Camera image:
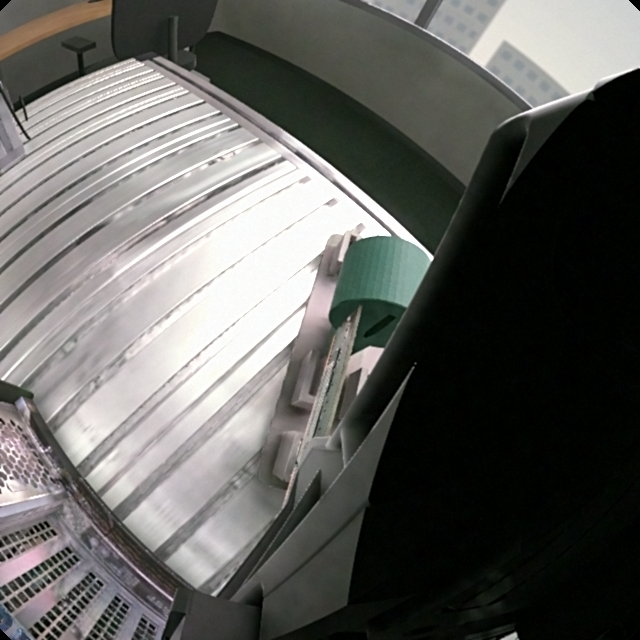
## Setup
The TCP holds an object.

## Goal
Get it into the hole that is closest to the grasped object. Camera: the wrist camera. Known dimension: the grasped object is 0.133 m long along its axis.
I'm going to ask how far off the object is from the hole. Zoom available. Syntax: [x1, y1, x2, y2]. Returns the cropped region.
[250, 290, 460, 500]
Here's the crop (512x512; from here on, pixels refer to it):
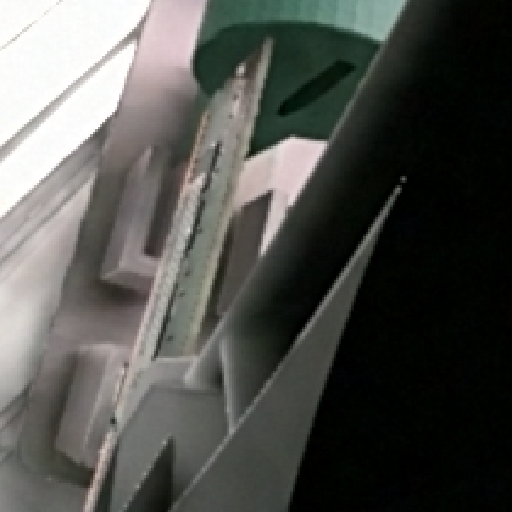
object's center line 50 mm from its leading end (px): (173, 303)
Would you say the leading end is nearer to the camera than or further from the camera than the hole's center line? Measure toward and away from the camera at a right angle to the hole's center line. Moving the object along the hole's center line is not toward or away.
nearer
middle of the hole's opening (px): (311, 91)
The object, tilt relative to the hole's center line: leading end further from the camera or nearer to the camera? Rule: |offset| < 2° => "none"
further
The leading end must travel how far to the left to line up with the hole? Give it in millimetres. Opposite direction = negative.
-16
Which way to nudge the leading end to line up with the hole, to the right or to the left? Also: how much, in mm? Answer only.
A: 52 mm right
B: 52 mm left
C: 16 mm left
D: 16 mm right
D
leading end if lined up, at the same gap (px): (309, 101)
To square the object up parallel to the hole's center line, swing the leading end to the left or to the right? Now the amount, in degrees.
left, 1.1°
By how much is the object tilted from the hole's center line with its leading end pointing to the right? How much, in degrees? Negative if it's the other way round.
1.1
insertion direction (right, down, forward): [0.25, -0.87, 0.44]
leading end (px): (238, 72)
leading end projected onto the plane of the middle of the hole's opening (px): (240, 62)
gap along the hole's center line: 2 mm
